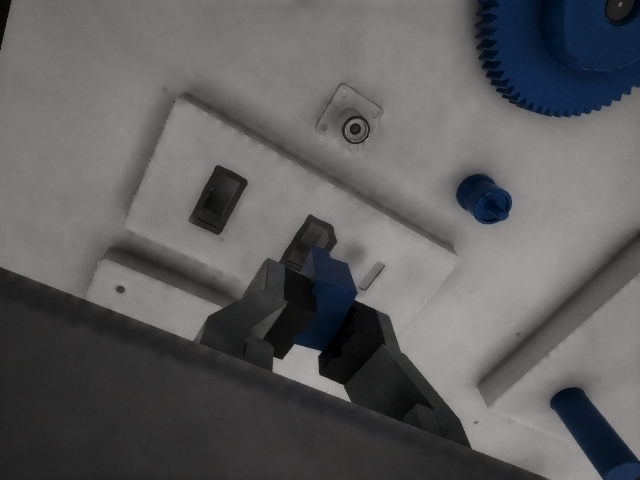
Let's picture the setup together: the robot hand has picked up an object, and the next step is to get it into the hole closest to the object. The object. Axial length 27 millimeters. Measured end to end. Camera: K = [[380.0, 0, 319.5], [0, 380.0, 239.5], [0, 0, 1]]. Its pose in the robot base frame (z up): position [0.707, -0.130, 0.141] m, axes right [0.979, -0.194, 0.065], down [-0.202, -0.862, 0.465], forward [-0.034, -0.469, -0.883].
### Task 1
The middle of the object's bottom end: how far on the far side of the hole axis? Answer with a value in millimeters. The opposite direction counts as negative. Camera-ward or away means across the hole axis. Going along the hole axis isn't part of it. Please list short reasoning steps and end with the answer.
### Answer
Leading end at (313, 270), hole at (310, 247)
Gap along the axis ≈ 15.7 mm
Pushed straight in, it lands at (311, 247)
Its miss has a component of 0.0 px toward the camera
Scale that way ≈ 2.35 px/mm
Offset = 0.0 / 2.35 = 0.0 mm
So: 0.0
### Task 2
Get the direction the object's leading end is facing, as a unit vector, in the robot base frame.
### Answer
[-0.05, -0.05, -1.00]
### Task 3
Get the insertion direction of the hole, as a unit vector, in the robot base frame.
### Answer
[0.00, 0.00, -1.00]
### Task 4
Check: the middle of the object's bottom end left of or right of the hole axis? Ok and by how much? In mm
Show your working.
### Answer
Leading end at (313, 270), hole at (310, 247)
Gap along the axis ≈ 15.7 mm
Pushed straight in, it lands at (311, 247)
Its miss has a component of 1.3 px right
Scale that way ≈ 2.69 px/mm
Offset = 1.3 / 2.69 = 0.5 mm
So: Right, 0.5 mm
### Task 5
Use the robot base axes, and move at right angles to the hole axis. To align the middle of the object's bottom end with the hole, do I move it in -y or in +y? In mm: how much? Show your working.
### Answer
Move right ≈ -0.5 mm, along [0.99, -0.13, 0.00]
Move away from the camera ≈ 0.0 mm, along [-0.13, -0.99, 0.00]
y: -0.5 × -0.13 + 0.0 × -0.99 = 0.1 mm
So: +y, 0.1 mm
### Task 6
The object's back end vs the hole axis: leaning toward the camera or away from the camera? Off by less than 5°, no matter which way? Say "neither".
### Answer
neither
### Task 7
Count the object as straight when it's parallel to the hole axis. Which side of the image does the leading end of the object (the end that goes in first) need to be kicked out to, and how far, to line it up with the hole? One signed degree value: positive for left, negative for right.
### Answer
-2°
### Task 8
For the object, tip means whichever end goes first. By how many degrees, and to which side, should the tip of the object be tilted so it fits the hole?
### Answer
2° to the right
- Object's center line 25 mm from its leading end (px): (321, 313)
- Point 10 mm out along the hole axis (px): (311, 261)
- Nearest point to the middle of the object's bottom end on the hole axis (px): (312, 270)
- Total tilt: 4°
